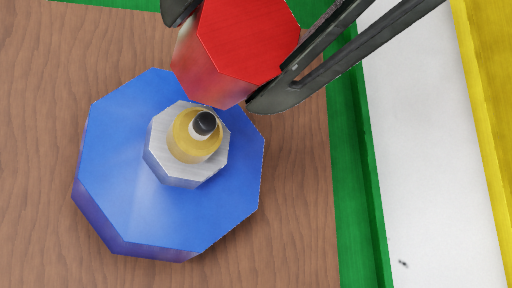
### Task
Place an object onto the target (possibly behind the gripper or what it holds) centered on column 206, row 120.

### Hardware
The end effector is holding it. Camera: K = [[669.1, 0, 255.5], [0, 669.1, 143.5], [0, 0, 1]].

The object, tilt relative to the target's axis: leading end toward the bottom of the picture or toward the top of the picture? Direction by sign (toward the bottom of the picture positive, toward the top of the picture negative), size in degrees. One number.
-6

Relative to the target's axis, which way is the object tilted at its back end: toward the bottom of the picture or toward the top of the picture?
Down

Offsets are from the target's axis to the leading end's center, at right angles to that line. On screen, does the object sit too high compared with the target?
Yes

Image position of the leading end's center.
(217, 63)

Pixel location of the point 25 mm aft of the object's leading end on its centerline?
(247, 33)

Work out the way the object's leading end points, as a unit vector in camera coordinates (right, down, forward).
[-0.34, 0.16, 0.93]

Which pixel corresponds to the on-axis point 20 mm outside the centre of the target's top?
(225, 98)

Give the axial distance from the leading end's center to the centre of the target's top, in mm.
22.2 mm

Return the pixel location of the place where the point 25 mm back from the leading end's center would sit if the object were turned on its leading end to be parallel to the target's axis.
(245, 22)

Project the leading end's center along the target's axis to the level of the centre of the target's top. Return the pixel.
(197, 91)
